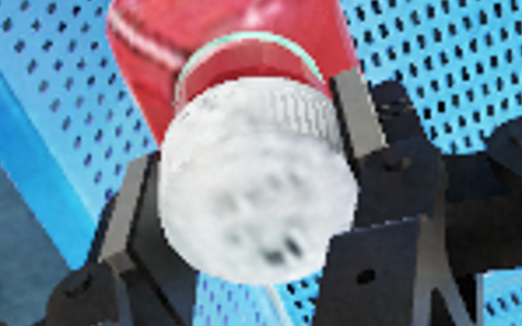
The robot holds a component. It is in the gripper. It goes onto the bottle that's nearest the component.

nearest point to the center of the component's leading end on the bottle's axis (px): [259, 152]
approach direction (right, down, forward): [-0.12, -0.48, 0.87]
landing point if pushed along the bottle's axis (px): [258, 150]
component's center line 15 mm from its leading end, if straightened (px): [266, 199]
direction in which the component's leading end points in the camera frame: [-0.09, -0.61, 0.79]

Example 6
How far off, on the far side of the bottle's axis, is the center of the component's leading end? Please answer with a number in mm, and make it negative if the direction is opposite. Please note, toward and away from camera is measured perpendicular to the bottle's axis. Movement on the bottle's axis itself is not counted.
2.1
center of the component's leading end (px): [260, 161]
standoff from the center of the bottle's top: 4.9 mm

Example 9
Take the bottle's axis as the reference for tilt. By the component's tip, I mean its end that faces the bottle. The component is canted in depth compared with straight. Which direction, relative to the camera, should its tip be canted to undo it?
Away from the camera
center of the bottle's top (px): [257, 141]

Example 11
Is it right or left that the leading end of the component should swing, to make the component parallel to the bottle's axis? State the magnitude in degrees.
left, 2.7°

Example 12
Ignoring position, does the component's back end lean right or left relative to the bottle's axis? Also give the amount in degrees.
left, 2.7°
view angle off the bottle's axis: 27.1°
